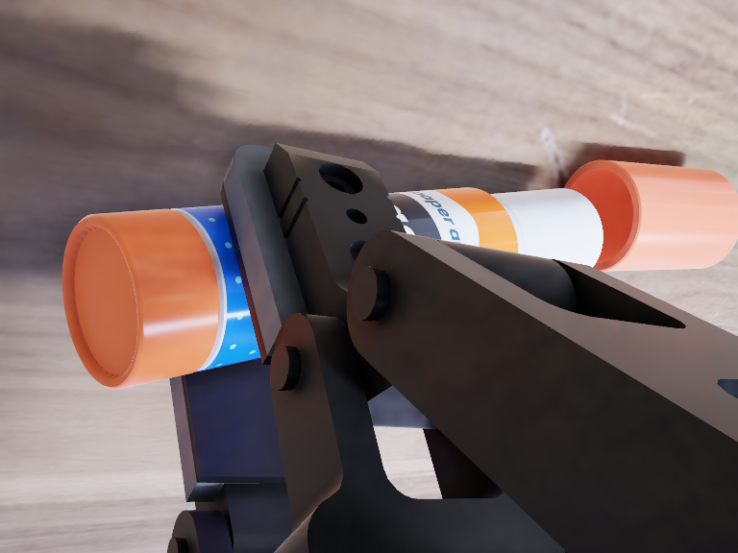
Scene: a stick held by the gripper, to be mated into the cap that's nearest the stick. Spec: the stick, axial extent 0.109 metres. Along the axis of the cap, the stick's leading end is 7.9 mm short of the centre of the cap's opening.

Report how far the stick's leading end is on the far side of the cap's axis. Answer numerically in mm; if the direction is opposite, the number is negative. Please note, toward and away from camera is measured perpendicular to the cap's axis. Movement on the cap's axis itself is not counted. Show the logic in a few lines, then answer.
Leading end at (562, 234), cap at (596, 215)
Gap along the axis ≈ 7.9 mm
Pushed straight in, it lands at (588, 235)
Its miss has a component of 7.0 px farther from the camera
Scale that way ≈ 3.32 px/mm
Offset = 7.0 / 3.32 = 2.1 mm
Final answer: 2.1
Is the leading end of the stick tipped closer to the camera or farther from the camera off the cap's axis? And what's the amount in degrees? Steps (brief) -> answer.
Leading end at (562, 234)
50 mm back along its center line: (404, 258)
If it were straight, that would be at (371, 232)
The difference has a component of 28.5 px closer to the camera
At about 2.91 px/mm, that's 28.5 / 2.91 = 9.8 mm
Its back end leans asin(9.8 / 50) = 11° that way, so its leading end points farther from the camera
Final answer: Farther, 11°
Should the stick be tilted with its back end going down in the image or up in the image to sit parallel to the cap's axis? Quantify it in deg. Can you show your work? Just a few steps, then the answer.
Leading end at (562, 234)
50 mm back along its center line: (404, 258)
If it were straight, that would be at (371, 232)
The difference has a component of 23.8 px down in the image
At about 5.35 px/mm, that's 23.8 / 5.35 = 4.4 mm
Its back end leans asin(4.4 / 50) = 5° that way, so its leading end points up in the image
Final answer: Up, 5°
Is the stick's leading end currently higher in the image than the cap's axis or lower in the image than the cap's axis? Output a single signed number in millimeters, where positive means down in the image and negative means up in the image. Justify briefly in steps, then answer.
Leading end at (562, 234), cap at (596, 215)
Gap along the axis ≈ 7.9 mm
Pushed straight in, it lands at (588, 235)
Its miss has a component of 19.3 px down in the image
Scale that way ≈ 4.43 px/mm
Offset = 19.3 / 4.43 = 4.4 mm
Final answer: 4.4
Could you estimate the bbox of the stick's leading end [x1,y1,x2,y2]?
[525, 188, 603, 280]
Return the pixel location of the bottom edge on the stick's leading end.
(563, 280)
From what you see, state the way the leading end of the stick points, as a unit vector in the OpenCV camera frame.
[0.73, -0.12, 0.67]
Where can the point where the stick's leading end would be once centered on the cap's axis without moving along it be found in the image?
(570, 215)
